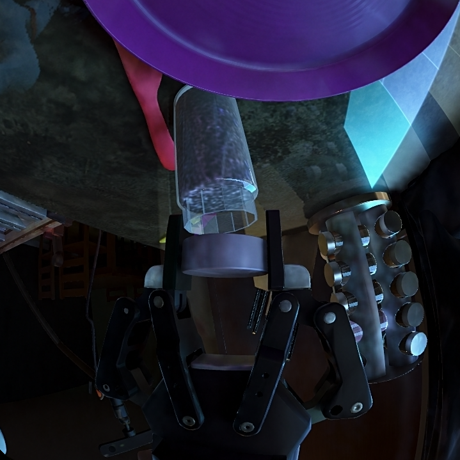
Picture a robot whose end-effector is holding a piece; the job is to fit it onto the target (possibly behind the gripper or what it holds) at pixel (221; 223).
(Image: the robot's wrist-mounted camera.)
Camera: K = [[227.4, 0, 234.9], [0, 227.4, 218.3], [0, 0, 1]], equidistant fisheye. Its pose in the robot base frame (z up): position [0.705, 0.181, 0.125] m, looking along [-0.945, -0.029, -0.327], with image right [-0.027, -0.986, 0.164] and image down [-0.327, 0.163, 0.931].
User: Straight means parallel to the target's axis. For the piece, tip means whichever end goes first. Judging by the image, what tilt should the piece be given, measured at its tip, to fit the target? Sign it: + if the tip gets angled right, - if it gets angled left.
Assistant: -10°
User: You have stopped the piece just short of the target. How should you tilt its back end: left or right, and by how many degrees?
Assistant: Right, 10°
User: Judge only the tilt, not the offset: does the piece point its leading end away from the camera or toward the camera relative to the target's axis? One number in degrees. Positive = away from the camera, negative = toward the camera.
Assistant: 0
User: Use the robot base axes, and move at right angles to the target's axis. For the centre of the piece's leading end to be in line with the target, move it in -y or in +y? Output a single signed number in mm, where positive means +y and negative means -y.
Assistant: 0
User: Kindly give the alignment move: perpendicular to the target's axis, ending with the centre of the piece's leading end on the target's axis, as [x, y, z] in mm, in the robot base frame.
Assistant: [4.9, 0.2, 0.0]
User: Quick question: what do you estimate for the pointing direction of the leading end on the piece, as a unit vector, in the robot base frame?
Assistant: [-0.01, -0.17, -0.99]
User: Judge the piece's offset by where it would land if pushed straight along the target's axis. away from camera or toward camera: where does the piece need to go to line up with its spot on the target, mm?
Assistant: toward camera, 5 mm
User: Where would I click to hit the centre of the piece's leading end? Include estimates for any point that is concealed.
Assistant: (225, 244)
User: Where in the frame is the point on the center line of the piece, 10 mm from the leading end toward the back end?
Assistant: (225, 264)
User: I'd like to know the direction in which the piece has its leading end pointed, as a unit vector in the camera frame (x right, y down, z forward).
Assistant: [0.01, -0.94, 0.34]
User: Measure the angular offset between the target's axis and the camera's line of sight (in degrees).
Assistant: 72
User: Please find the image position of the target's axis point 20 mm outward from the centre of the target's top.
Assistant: (227, 263)
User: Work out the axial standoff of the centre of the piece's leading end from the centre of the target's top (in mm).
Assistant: 10
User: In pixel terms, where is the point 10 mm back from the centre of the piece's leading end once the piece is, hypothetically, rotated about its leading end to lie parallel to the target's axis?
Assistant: (228, 264)
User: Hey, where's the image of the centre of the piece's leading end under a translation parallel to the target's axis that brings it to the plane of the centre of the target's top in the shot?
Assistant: (222, 226)
